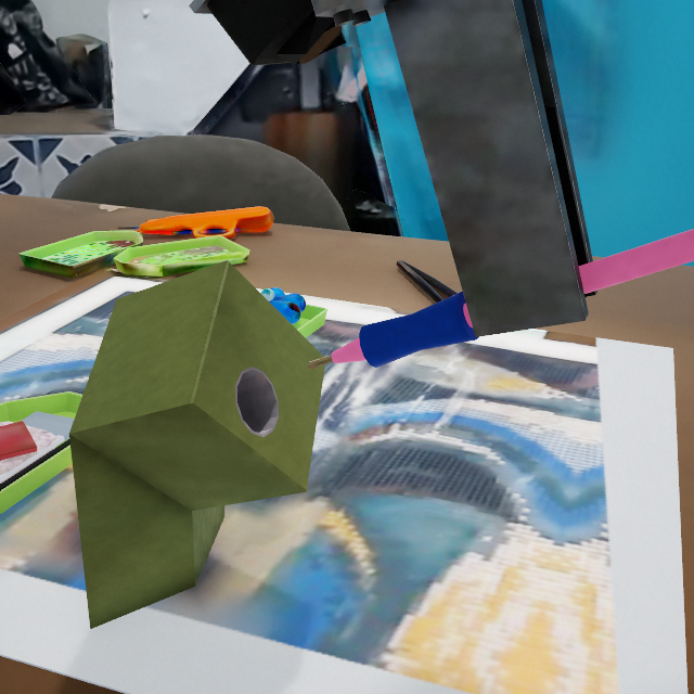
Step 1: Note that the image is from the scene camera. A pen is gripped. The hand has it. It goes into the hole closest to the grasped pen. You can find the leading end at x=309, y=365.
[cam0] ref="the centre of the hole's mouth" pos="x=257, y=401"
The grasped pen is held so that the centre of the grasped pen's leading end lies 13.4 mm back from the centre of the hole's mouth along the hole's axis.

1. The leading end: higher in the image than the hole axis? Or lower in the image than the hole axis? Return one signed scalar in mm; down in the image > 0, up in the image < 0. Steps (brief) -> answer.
Leading end at x=309, y=365, hole at x=257, y=401
Gap along the axis ≈ 13.4 mm
Pushed straight in, it lands at x=268, y=376
Its miss has a component of 22.1 px up in the image
Scale that way ≈ 3.78 px/mm
Offset = 22.1 / 3.78 = 5.8 mm
So: -5.8
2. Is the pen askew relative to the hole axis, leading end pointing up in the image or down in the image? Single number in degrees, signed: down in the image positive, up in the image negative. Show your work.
Leading end at x=309, y=365
50 mm back along its center line: x=485, y=310
If it were straight, that would be at x=488, y=319
The difference has a component of 9.8 px up in the image
At about 4.33 px/mm, that's 9.8 / 4.33 = 2.3 mm
Its tail end leans asin(2.3 / 50) = 3° that way, so its leading end points down in the image
So: +3
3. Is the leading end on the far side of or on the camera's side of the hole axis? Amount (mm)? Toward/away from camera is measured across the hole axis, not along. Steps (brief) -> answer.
Leading end at x=309, y=365, hole at x=257, y=401
Gap along the axis ≈ 13.4 mm
Pushed straight in, it lands at x=268, y=376
Its miss has a component of 16.4 px away from the camera
Scale that way ≈ 2.17 px/mm
Offset = 16.4 / 2.17 = 7.6 mm
So: Far side, 7.6 mm
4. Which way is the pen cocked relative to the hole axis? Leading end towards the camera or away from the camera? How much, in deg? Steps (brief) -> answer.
If it were straight, the pen would be seen about 59° from end-on
It's seen about 58° from end-on
Its tail end leans 59 - 58 = 1° towards the camera, so its leading end points away from the camera
So: Away, 1°
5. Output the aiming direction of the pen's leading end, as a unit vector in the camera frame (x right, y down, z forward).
[-0.83, 0.27, 0.49]
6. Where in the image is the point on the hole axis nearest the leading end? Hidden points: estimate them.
x=299, y=391
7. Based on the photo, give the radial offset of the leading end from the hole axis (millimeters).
9.5 mm
